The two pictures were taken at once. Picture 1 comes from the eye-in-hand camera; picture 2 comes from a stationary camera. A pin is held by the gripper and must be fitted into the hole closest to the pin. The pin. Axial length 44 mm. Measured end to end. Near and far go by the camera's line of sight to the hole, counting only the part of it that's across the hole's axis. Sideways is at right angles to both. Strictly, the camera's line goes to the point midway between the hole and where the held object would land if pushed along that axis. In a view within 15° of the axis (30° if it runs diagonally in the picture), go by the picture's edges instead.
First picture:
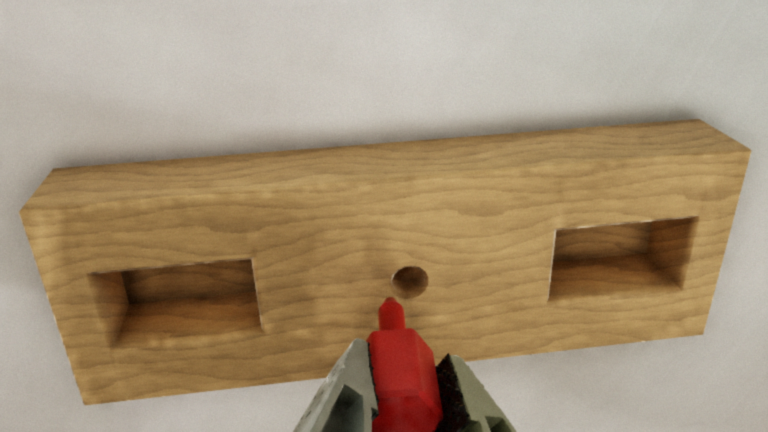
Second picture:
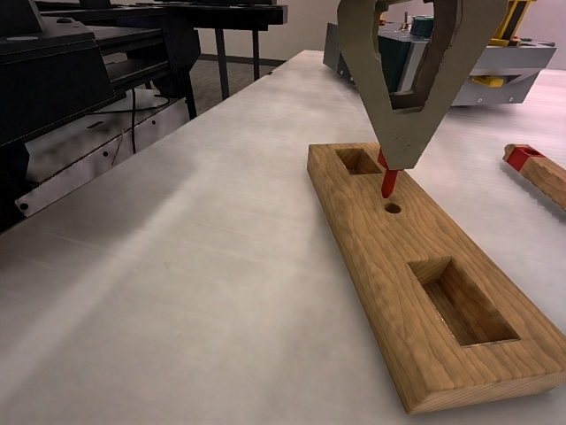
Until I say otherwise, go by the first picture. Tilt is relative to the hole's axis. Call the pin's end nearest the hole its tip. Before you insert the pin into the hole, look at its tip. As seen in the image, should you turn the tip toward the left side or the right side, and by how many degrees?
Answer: The left side, 5 degrees
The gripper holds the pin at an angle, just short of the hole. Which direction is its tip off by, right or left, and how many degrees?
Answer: Right, 5 degrees
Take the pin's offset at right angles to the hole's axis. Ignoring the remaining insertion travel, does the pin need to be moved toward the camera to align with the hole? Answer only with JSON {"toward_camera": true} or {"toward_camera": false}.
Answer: {"toward_camera": true}
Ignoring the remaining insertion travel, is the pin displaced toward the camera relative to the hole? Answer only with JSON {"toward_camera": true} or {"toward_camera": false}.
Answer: {"toward_camera": false}
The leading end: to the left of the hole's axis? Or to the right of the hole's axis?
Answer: Left
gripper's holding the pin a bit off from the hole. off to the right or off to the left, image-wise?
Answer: to the left
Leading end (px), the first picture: [390, 301]
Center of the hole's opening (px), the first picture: [409, 282]
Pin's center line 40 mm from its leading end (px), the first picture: [398, 409]
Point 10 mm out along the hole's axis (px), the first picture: [415, 303]
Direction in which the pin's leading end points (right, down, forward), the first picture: [-0.04, -0.47, 0.88]
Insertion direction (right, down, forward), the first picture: [-0.13, -0.47, 0.87]
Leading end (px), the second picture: [385, 197]
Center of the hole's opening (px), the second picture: [391, 208]
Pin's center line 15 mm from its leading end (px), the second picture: [390, 175]
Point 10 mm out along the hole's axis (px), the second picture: [396, 194]
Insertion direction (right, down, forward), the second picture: [-0.03, 0.78, 0.63]
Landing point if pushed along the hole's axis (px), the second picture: [383, 202]
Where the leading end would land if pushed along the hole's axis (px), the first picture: [388, 293]
